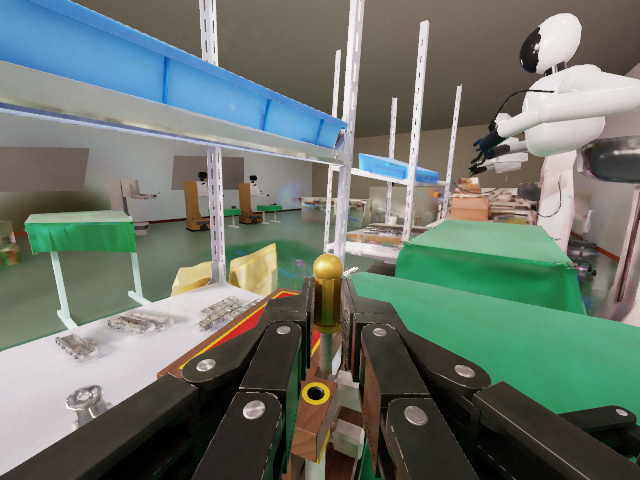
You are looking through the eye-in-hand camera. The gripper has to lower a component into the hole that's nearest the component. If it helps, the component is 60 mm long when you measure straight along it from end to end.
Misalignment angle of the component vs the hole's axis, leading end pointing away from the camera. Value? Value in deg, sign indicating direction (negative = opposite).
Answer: -2
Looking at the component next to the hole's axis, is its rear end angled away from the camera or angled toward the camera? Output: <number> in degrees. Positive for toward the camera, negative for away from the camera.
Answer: -2
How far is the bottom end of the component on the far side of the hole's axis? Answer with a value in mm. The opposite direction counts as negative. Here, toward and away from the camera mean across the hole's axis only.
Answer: 8.8
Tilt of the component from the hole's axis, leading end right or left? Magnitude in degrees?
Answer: 0°
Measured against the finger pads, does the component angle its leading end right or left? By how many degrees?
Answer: 0°
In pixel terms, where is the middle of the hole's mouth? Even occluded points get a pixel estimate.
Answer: [315, 392]
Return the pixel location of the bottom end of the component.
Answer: [325, 371]
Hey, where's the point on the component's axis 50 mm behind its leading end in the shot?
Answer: [328, 274]
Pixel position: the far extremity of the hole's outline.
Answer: [316, 386]
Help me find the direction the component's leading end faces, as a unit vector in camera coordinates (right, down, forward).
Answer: [-0.02, 0.98, 0.17]
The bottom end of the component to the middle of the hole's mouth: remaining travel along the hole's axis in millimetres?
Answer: 4.6 mm
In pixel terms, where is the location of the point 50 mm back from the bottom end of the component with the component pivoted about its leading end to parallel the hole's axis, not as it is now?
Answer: [327, 275]
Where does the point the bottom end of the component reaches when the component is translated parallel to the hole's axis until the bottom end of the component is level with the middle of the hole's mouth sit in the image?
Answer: [325, 379]
